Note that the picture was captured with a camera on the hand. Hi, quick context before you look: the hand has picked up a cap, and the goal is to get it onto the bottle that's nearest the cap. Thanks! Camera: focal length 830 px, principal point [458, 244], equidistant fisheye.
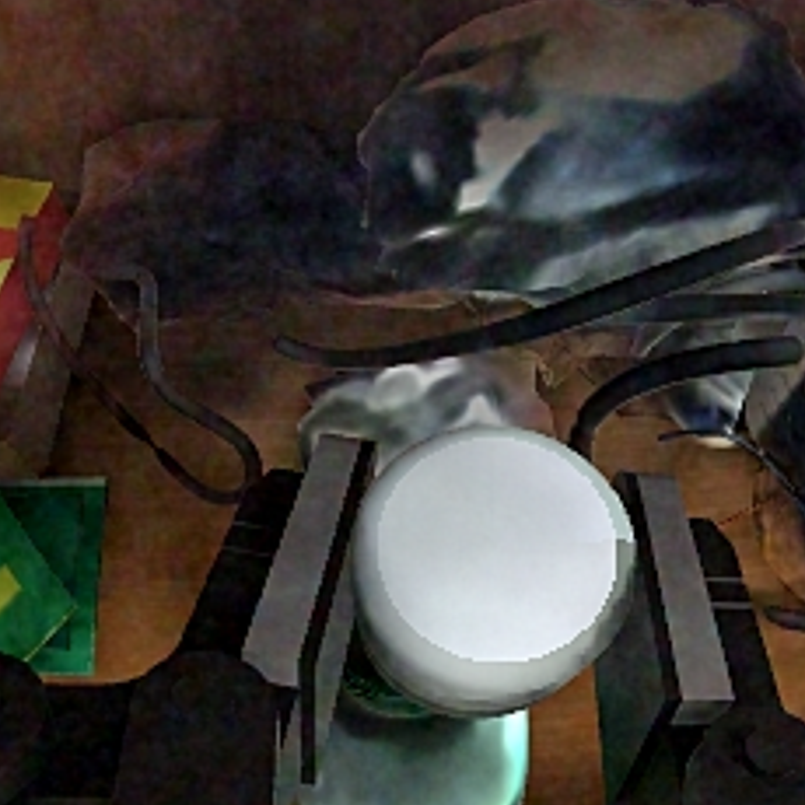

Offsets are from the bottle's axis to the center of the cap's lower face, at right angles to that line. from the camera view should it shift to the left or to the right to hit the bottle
to the left
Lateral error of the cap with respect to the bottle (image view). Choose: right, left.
Right
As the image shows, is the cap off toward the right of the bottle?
Yes
